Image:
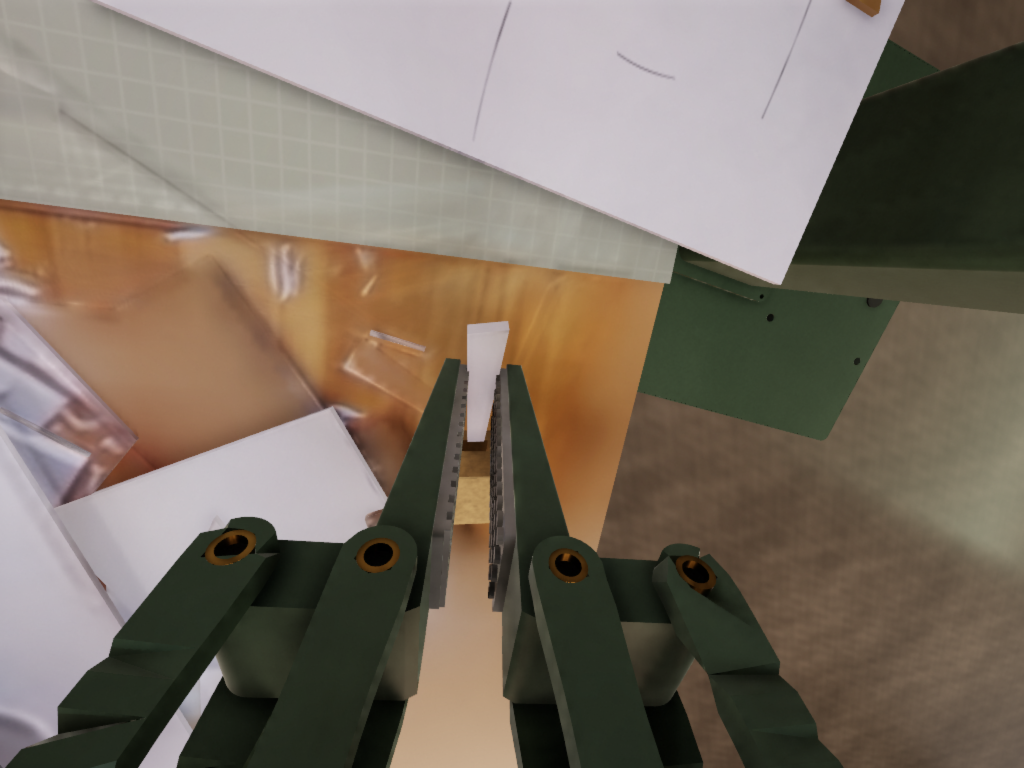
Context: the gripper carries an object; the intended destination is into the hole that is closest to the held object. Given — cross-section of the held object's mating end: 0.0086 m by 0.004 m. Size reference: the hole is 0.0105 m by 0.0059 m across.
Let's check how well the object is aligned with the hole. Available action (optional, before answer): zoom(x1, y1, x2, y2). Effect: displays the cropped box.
zoom(420, 360, 520, 460)
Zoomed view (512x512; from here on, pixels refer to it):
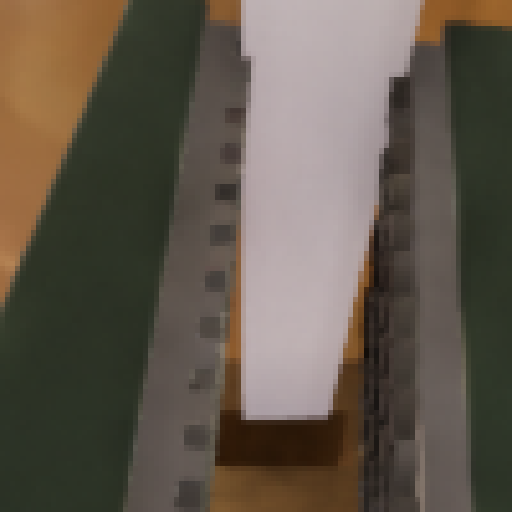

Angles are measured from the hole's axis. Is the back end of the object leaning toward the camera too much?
Yes

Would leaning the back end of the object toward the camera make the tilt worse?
Yes

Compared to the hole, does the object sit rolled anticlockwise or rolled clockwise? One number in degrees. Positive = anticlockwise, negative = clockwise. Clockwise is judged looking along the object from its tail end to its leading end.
-2
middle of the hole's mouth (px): (281, 438)
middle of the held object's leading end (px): (285, 398)
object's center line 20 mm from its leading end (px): (301, 231)
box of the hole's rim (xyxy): [210, 410, 353, 468]
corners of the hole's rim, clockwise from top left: (210, 410), (346, 410), (353, 467), (213, 468)
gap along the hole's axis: 0.47 cm
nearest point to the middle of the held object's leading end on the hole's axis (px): (286, 395)
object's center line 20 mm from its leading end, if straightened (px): (308, 192)
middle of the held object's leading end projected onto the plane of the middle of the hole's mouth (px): (280, 441)
